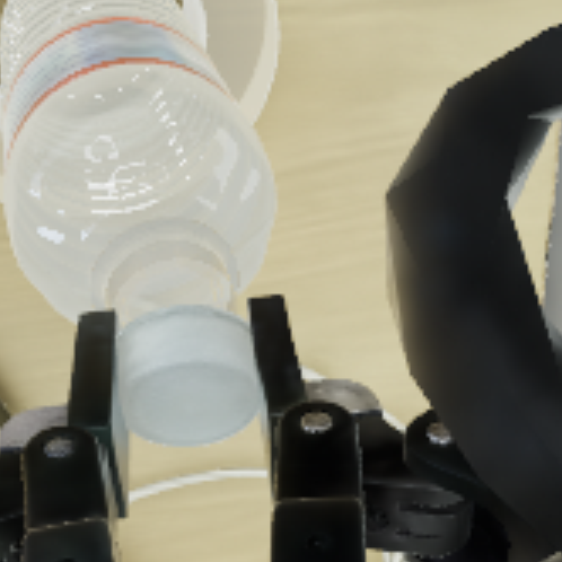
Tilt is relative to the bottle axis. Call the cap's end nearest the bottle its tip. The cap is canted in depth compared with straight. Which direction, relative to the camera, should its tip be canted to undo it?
Away from the camera

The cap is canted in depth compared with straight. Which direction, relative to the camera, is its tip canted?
Toward the camera

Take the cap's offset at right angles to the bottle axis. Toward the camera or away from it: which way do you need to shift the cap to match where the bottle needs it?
Toward

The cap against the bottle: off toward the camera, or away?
away

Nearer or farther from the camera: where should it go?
nearer

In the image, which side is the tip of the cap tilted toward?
Right

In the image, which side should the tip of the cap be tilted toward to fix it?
Left

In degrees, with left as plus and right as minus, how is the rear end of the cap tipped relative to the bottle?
+9°
